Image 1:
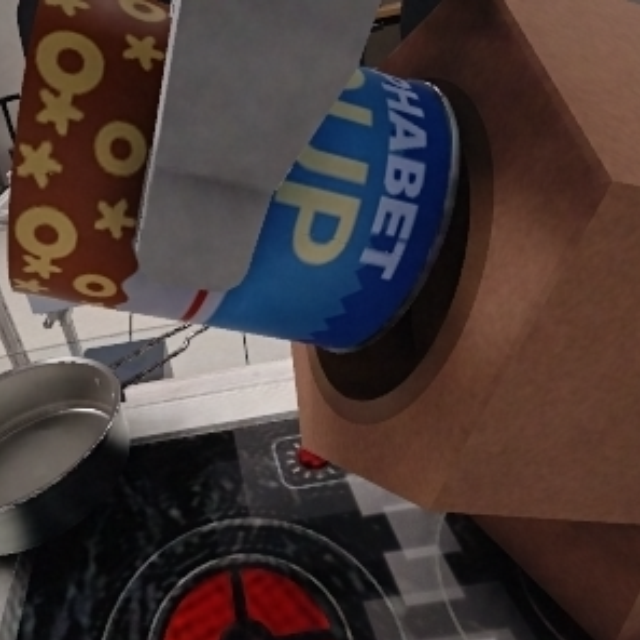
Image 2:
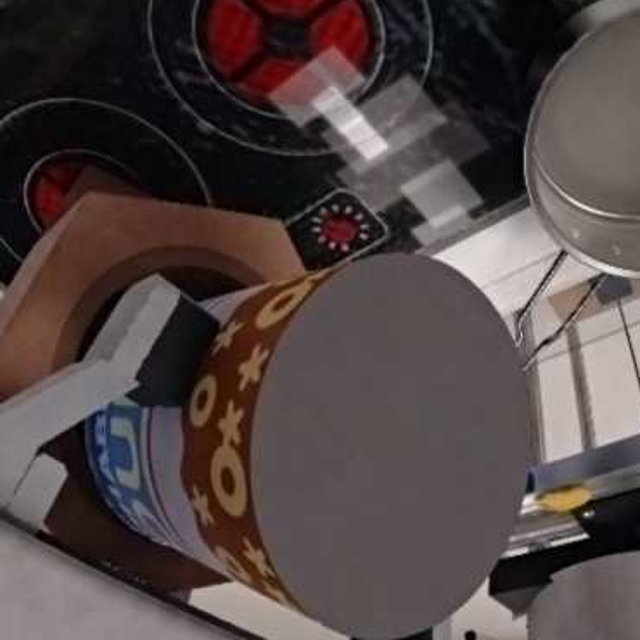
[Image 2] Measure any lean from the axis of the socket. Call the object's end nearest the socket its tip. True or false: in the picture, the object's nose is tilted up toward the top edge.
True
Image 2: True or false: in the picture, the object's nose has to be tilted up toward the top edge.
False
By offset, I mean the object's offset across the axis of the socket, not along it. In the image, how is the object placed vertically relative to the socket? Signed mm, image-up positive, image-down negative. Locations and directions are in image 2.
-9 mm
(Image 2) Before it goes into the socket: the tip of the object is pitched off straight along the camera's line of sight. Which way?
Away from the lens
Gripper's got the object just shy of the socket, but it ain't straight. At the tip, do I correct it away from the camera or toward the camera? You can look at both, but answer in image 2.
Toward
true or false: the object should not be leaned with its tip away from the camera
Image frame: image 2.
true
